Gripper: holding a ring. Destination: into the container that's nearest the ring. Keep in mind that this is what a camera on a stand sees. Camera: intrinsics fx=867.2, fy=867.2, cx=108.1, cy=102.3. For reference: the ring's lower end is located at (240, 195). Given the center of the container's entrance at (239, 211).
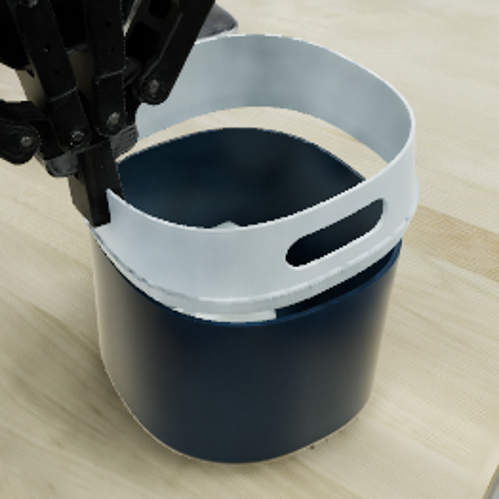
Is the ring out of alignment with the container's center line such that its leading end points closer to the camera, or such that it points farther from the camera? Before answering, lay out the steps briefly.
If it were straight, the ring would be seen about 52° from end-on
It's seen about 51° from end-on
Its tail end leans 52 - 51 = 1° closer to the camera, so its leading end points farther from the camera
Answer: Farther

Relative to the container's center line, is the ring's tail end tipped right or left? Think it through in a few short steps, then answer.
Leading end at (240, 195)
30 mm back along its center line: (236, 138)
If it were straight, that would be at (243, 137)
The difference has a component of 7.4 px left
At about 2.46 px/mm, that's 7.4 / 2.46 = 3.0 mm
Its tail end leans asin(3.0 / 30) = 6° that way, so its leading end points right
Answer: Left

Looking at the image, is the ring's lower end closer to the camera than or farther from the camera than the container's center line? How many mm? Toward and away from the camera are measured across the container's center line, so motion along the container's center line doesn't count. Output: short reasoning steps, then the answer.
Leading end at (240, 195), container at (239, 211)
Gap along the axis ≈ 25.9 mm
Pushed straight in, it lands at (238, 241)
Its miss has a component of 29.4 px closer to the camera
Scale that way ≈ 1.42 px/mm
Offset = 29.4 / 1.42 = 20.7 mm
Answer: Closer, 20.7 mm

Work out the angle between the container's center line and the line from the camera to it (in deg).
51°
